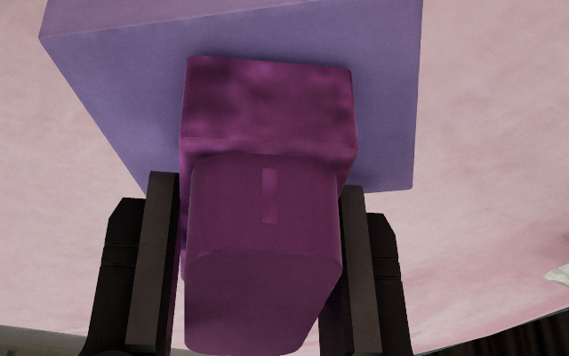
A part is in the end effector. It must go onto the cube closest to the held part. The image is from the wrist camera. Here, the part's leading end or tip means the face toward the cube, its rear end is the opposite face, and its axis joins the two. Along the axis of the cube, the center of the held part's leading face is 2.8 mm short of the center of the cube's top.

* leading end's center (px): (254,155)
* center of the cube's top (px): (256,129)
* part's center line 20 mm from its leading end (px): (253,235)
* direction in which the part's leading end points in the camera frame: [-0.01, -0.85, 0.53]
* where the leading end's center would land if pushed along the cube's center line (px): (254,145)
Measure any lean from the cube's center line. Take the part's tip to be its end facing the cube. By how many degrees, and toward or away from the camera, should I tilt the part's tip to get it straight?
2 degrees, toward the camera.
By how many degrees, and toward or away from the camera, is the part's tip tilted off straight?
2 degrees, away from the camera.
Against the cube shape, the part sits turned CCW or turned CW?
CW
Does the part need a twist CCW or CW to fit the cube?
It needs a 17° twist CCW.
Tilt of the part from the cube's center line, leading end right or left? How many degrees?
0 degrees
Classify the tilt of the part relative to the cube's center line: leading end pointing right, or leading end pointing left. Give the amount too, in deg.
0 degrees
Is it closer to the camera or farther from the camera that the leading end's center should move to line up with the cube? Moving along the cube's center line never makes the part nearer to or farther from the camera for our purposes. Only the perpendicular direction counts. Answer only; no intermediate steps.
closer
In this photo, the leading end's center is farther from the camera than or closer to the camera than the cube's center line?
farther
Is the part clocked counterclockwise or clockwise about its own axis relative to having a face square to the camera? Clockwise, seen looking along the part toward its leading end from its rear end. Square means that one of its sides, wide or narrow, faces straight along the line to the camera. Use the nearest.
clockwise
